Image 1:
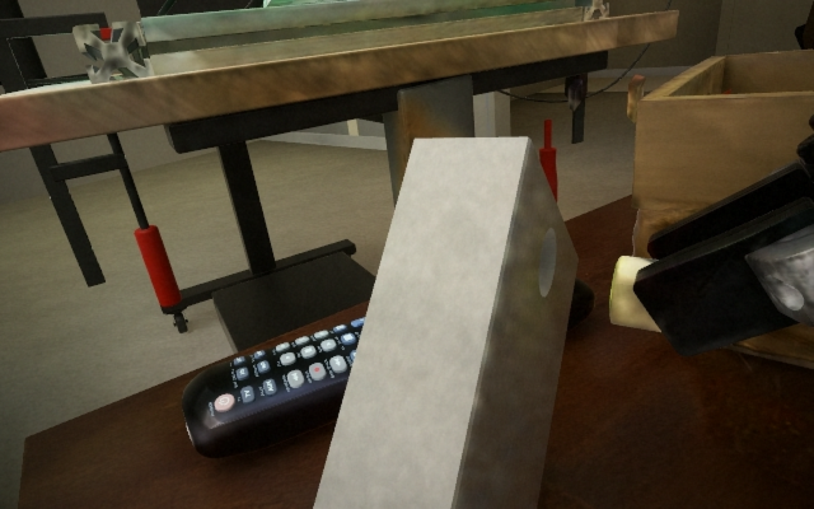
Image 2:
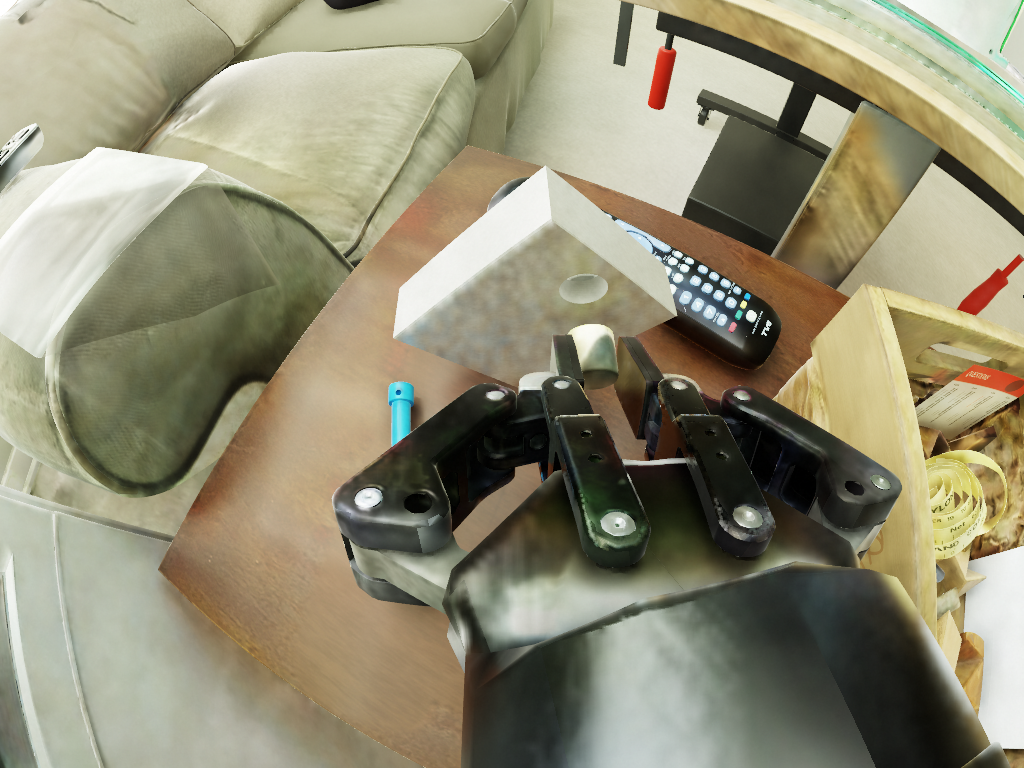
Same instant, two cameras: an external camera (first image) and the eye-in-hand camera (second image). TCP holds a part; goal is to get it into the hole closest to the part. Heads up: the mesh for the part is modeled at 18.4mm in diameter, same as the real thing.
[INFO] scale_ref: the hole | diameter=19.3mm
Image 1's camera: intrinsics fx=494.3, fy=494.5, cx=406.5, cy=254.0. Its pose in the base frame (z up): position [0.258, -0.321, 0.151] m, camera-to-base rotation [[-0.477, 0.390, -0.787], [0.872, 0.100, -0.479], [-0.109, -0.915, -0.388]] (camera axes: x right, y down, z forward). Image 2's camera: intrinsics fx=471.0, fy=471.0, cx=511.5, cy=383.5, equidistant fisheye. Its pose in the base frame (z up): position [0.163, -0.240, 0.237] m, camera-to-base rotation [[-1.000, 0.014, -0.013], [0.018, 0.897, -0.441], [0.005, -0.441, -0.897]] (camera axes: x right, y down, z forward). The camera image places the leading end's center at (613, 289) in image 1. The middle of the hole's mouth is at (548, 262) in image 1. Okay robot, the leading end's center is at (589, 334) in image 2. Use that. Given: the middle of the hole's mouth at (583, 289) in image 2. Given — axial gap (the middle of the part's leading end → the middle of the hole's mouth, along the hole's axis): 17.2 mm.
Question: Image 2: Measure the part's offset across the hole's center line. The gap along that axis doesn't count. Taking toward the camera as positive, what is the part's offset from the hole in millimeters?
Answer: -6.7 mm
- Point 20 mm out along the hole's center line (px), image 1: (626, 270)
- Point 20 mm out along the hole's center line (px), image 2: (588, 331)
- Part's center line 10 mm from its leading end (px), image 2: (591, 357)
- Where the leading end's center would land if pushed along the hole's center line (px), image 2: (585, 299)
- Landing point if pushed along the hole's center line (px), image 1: (549, 281)

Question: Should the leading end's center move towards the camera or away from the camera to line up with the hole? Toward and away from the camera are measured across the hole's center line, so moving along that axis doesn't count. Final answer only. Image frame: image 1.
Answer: Towards

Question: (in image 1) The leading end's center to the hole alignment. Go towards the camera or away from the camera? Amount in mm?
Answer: 4.2 mm towards

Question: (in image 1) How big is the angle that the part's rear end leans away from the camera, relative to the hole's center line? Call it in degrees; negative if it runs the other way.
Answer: 1

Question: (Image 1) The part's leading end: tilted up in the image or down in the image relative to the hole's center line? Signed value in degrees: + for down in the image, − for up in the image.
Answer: -1
